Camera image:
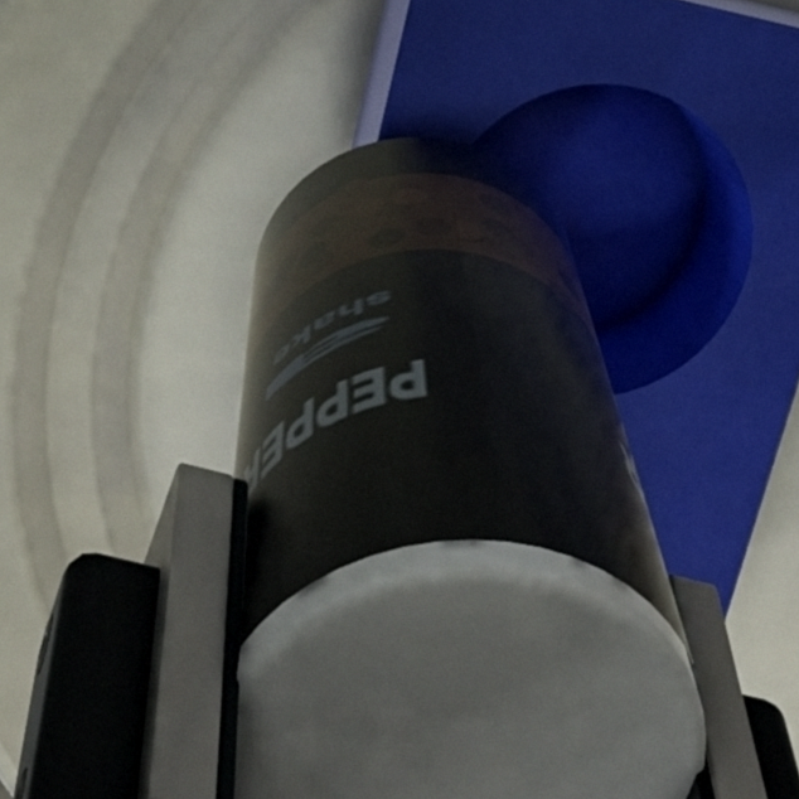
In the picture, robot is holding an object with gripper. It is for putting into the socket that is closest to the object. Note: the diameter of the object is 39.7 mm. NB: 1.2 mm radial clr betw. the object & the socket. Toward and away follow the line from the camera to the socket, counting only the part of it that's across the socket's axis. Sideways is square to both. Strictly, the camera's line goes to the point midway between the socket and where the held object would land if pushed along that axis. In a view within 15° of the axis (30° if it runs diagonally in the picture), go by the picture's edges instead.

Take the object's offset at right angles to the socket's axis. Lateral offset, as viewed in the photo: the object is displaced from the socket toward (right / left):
Left
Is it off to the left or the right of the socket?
left
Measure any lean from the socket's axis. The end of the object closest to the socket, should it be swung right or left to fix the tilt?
It should be swung left.
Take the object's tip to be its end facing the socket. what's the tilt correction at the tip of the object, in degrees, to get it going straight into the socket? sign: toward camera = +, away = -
-6.6°
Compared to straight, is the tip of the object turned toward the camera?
Yes
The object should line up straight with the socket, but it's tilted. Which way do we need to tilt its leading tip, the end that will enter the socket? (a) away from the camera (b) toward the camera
a
